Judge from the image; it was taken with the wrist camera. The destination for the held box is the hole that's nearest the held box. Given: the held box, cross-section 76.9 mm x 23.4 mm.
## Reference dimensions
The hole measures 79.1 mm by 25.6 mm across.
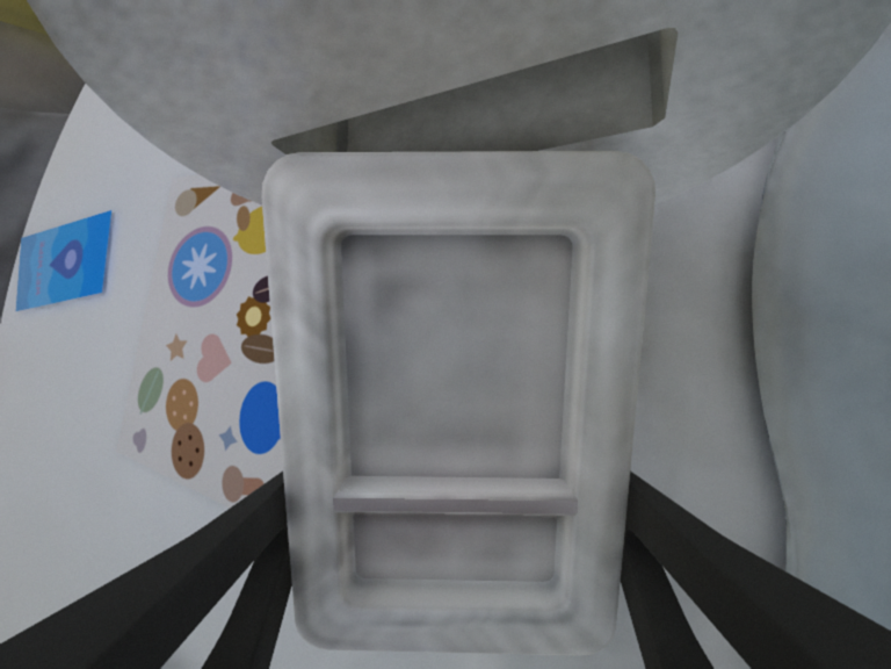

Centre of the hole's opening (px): (458, 133)
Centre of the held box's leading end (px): (456, 162)
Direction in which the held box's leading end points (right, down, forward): [0.00, -0.98, -0.19]
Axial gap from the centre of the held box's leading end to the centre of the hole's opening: 5 mm
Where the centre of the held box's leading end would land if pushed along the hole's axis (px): (456, 141)
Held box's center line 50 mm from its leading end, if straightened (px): (456, 398)
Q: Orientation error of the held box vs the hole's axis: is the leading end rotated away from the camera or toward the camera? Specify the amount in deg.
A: Toward, 18 degrees
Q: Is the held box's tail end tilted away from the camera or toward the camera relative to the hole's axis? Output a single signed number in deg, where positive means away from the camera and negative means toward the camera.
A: 18
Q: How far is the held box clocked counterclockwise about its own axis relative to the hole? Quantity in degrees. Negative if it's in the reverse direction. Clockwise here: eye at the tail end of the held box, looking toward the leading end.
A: -21
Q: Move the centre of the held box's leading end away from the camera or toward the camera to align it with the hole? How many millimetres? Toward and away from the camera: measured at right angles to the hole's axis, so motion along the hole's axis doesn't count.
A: Toward, 3 mm
